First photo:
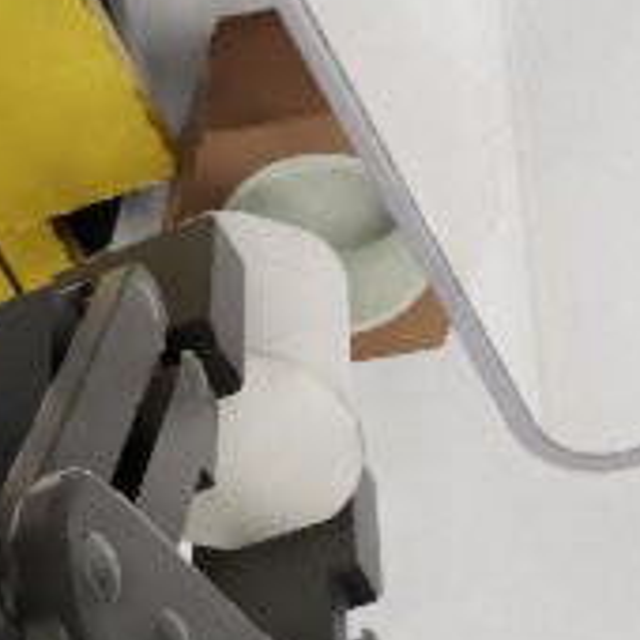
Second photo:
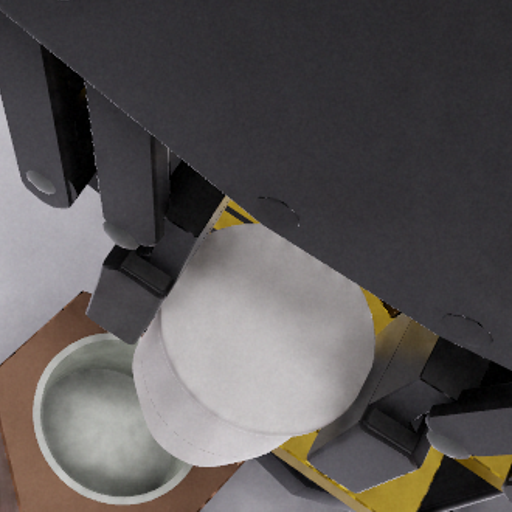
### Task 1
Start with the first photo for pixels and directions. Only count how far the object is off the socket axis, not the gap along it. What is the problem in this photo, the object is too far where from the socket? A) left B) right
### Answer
A
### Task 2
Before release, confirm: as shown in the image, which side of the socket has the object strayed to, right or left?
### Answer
Left
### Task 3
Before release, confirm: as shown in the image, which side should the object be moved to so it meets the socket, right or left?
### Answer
Right
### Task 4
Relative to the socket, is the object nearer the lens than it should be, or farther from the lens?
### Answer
Nearer
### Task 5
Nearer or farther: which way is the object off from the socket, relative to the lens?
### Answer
Nearer
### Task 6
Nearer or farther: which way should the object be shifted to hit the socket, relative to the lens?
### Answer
Farther
